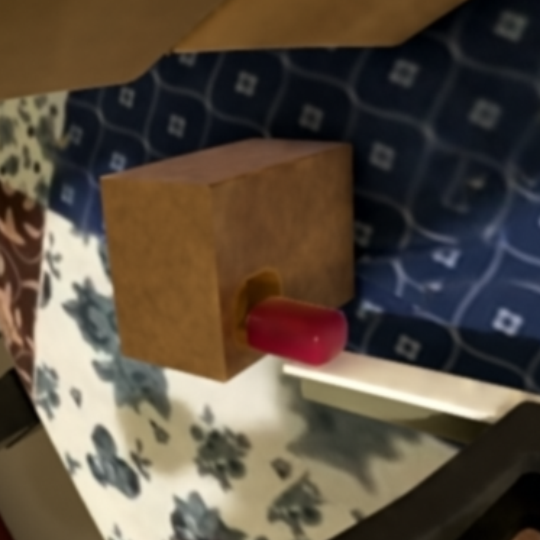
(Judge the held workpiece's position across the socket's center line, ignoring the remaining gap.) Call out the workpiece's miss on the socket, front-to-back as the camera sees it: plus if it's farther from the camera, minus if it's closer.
-4.6 mm
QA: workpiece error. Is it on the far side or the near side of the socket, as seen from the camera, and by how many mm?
Near side, 4.6 mm
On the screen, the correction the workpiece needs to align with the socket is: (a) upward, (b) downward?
(a) upward
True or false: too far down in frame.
True
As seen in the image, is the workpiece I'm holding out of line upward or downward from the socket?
downward
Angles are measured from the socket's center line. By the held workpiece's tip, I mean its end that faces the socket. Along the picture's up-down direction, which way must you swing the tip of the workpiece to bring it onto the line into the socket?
Downward
